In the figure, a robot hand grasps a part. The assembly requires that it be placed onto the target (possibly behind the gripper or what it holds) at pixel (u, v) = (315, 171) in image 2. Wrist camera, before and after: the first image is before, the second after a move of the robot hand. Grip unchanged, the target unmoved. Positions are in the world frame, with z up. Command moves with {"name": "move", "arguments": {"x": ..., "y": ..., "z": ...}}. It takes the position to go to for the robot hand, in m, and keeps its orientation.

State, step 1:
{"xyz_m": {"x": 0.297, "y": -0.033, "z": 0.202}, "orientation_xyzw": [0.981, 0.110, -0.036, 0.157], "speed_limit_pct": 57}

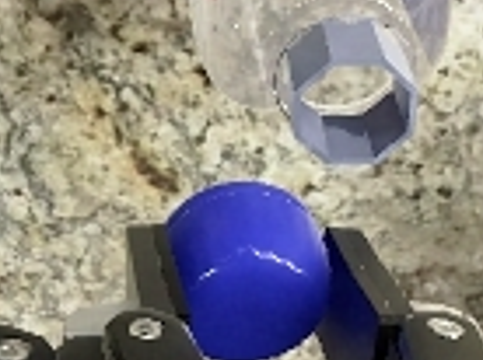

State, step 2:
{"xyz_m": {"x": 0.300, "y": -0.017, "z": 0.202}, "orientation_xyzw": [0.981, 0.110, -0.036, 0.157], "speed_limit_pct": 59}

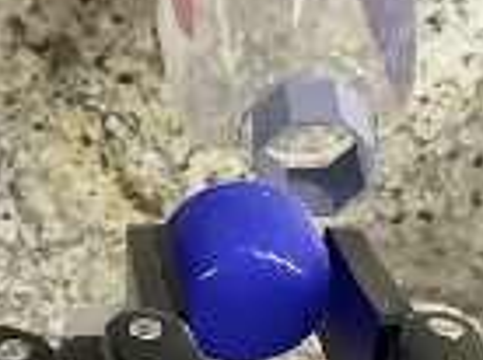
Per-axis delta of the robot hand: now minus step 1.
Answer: {"x": 0.003, "y": 0.016, "z": 0.000}
